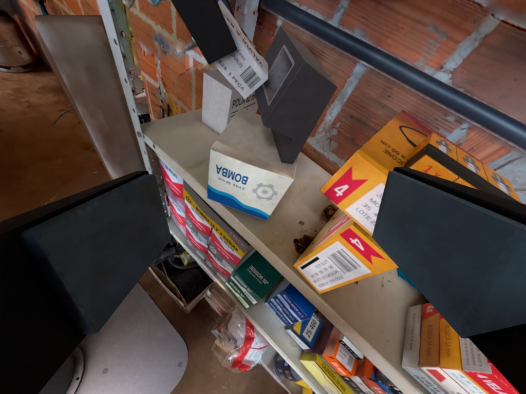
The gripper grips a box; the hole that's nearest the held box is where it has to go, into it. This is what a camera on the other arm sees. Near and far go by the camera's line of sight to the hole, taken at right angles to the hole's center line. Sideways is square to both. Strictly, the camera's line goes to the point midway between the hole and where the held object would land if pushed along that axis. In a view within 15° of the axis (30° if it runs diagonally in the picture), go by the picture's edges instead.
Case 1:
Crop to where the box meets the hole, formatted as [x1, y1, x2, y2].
[200, 30, 320, 150]
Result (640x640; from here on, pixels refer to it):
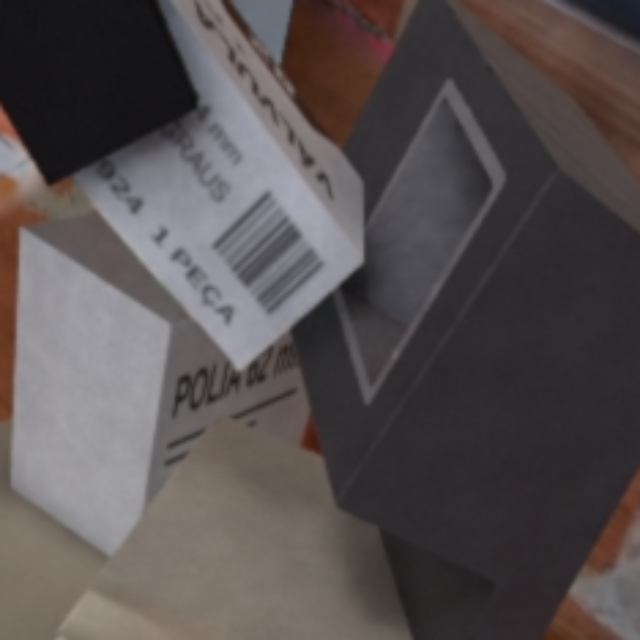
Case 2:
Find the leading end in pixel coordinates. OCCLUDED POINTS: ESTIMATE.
[302, 278]
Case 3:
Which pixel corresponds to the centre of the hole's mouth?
[407, 243]
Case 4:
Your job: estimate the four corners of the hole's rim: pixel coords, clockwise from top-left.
[444, 94], [498, 187], [371, 388], [337, 285]
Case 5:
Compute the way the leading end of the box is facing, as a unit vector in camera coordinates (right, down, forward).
[0.63, 0.44, 0.65]
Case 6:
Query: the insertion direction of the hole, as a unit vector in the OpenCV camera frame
[0.83, 0.19, 0.52]
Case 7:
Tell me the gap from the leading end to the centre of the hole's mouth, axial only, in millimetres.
8
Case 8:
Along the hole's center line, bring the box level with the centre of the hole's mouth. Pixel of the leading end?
[333, 297]
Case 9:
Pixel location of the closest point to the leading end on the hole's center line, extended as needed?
[374, 220]
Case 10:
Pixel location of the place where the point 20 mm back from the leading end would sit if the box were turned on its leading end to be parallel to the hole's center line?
[218, 228]
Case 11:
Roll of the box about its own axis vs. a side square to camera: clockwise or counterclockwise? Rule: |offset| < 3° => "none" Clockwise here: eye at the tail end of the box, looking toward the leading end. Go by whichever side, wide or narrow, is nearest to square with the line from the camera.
Clockwise
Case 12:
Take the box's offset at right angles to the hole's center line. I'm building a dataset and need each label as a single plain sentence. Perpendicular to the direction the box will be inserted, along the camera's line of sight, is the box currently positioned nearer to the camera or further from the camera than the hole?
It is positioned further from the camera.
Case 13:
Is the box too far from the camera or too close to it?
Too far from the camera, by 25 mm.
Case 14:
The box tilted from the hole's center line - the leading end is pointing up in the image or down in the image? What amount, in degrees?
20° down
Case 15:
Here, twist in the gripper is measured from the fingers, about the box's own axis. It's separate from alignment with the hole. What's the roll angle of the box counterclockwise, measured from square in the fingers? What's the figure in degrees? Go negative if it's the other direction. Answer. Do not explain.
-1
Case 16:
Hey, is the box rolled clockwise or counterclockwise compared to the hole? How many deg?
6° clockwise
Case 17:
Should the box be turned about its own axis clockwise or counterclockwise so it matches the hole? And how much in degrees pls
6° counterclockwise
